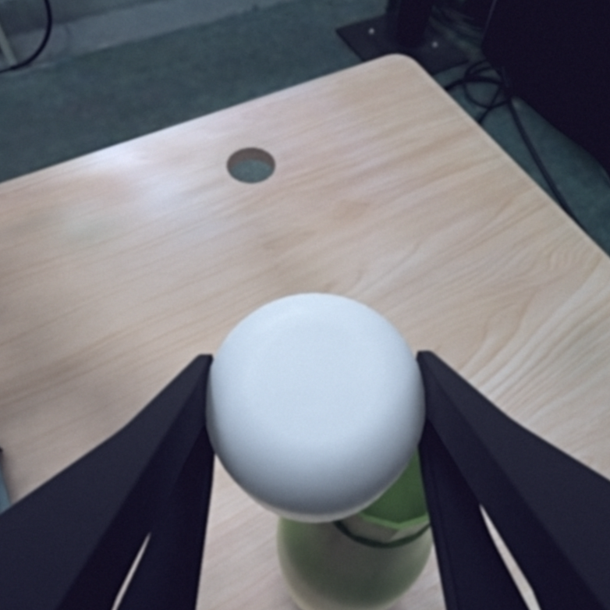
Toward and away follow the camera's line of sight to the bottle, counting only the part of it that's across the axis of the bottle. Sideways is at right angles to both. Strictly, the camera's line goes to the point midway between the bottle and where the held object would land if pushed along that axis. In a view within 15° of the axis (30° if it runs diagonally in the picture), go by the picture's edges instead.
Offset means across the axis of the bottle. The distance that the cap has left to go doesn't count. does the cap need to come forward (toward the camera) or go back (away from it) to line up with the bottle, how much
back, 10 mm

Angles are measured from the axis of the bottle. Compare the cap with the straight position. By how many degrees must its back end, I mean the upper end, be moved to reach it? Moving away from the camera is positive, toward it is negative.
+6°

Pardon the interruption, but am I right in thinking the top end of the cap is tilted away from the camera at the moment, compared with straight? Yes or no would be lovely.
No

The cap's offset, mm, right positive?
-22 mm

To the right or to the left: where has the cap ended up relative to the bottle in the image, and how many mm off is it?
To the left, 22 mm

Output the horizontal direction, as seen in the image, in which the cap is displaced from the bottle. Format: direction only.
left
